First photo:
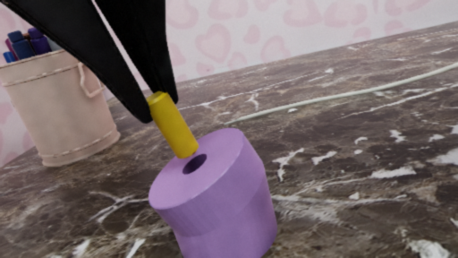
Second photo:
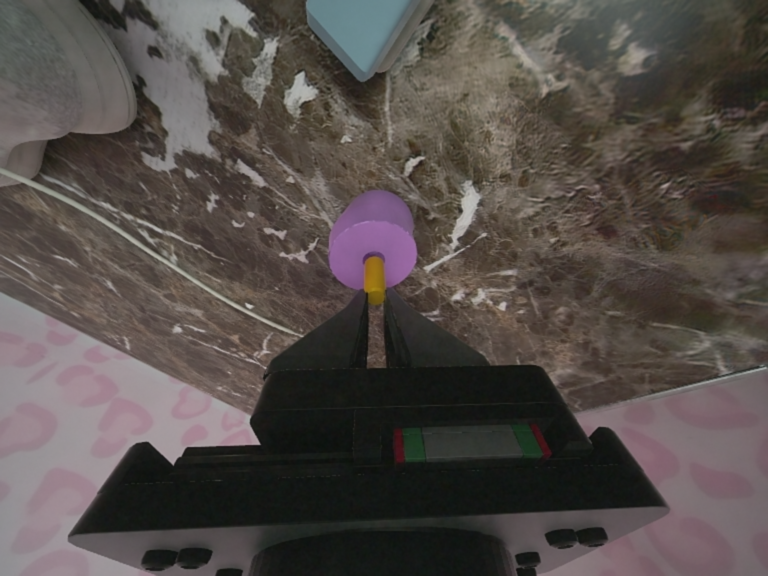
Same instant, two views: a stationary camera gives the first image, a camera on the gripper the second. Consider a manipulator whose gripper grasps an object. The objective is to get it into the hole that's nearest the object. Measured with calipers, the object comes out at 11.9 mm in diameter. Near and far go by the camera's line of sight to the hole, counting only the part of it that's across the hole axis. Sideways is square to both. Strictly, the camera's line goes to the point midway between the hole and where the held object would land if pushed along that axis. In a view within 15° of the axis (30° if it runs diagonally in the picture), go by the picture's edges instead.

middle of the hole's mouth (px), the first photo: (194, 163)
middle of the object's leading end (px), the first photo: (188, 152)
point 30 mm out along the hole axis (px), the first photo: (157, 117)
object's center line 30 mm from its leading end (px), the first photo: (156, 99)
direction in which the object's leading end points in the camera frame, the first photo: [0.42, 0.80, 0.42]
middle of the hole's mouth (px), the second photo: (373, 260)
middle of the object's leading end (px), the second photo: (374, 263)
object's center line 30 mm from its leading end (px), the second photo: (375, 295)
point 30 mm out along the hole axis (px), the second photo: (379, 293)
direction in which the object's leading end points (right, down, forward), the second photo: [-0.05, -0.63, 0.78]
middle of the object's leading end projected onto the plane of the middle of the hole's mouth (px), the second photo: (372, 255)
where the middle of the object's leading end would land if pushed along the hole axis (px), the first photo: (198, 164)
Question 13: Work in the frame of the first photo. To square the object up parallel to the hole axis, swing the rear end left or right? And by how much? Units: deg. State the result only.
left, 6 deg
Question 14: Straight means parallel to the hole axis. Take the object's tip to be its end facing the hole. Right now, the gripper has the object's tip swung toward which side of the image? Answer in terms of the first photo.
Left
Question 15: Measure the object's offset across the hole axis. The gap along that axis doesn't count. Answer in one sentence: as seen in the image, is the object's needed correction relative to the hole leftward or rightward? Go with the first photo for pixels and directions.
Its needed correction is leftward.
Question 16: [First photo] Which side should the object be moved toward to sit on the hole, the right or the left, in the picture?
left
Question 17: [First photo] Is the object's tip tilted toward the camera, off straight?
No.
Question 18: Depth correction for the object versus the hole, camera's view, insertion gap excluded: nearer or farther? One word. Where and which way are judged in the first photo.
farther
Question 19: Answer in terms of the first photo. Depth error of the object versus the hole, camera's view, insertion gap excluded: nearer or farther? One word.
nearer
